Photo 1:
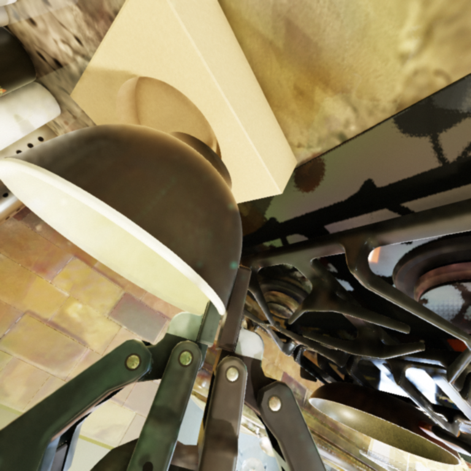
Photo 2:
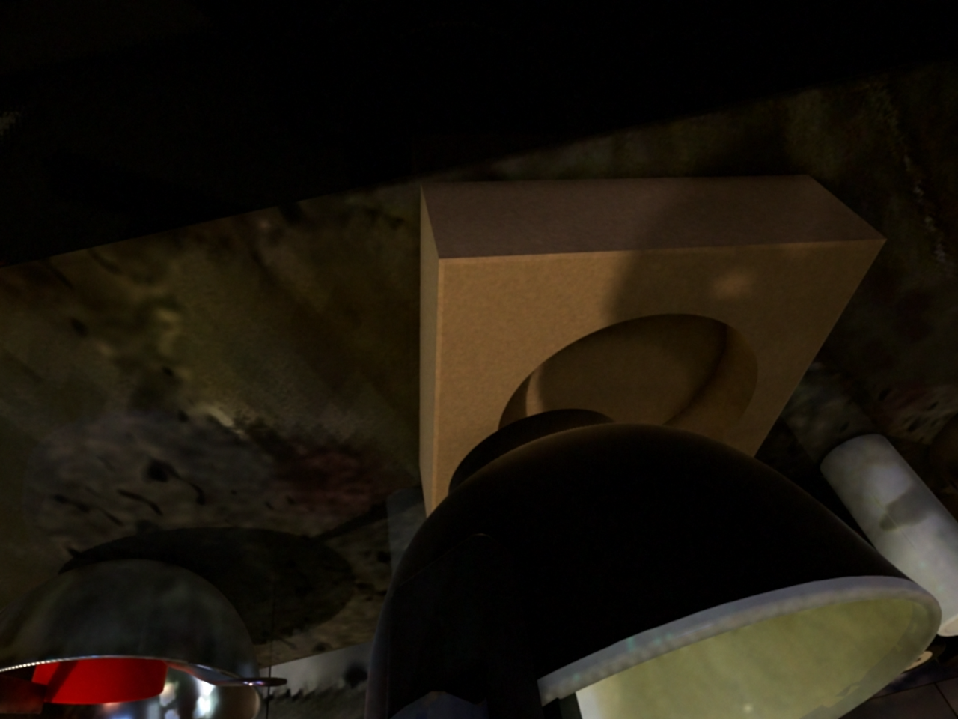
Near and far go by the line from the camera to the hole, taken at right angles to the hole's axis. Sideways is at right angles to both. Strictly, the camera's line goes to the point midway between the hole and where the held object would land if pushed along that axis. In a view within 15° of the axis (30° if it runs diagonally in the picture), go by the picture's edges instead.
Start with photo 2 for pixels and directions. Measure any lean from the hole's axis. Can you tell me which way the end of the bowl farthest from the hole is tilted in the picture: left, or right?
Right

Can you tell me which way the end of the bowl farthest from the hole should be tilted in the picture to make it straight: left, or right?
Left

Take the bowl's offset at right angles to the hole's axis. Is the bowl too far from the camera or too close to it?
Too close to the camera, by 31.2 mm.

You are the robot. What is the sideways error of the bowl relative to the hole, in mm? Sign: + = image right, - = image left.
-30.9 mm

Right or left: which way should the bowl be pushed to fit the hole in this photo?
It should be pushed to the right.
